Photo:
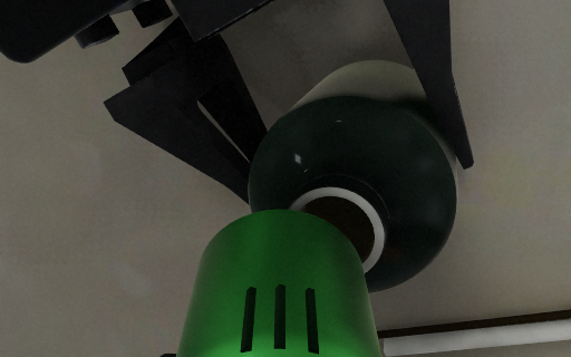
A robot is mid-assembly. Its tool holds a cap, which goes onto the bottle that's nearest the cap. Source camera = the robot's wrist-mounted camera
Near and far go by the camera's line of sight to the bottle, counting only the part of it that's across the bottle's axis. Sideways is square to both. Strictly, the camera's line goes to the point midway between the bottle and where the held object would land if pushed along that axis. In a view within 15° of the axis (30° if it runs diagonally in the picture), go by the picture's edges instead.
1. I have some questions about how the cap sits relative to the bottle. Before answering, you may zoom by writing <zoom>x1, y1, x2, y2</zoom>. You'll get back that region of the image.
<zoom>150, 87, 420, 357</zoom>
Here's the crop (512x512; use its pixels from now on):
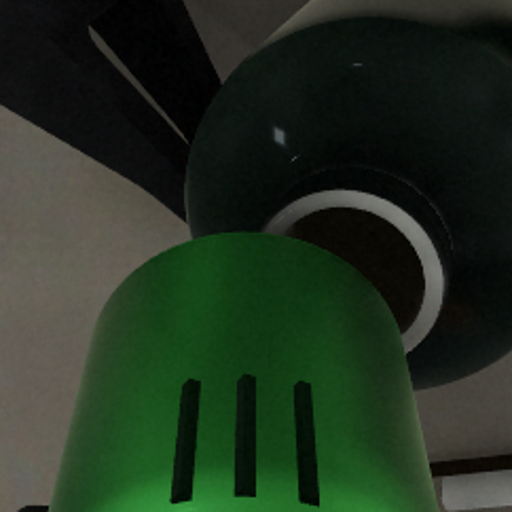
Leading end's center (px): x=246, y=371
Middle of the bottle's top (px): x=344, y=284
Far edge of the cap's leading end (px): x=191, y=490
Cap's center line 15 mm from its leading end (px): x=245, y=452
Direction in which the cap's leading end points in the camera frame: [0.00, -0.40, 0.91]
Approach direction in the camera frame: [0.24, -0.31, 0.92]
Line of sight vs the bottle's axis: 26°
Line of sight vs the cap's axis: 34°
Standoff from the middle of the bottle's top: 21.1 mm
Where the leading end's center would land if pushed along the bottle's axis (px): x=286, y=296
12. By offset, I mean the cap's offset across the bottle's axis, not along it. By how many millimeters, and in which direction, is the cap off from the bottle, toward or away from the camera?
5.4 mm away from the camera
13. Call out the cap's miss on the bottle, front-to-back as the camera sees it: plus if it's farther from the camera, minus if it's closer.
+5.4 mm
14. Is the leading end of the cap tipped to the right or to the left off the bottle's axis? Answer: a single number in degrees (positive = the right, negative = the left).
-15
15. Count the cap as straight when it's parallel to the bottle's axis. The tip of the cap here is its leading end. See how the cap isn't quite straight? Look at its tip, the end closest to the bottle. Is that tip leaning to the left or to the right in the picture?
Left
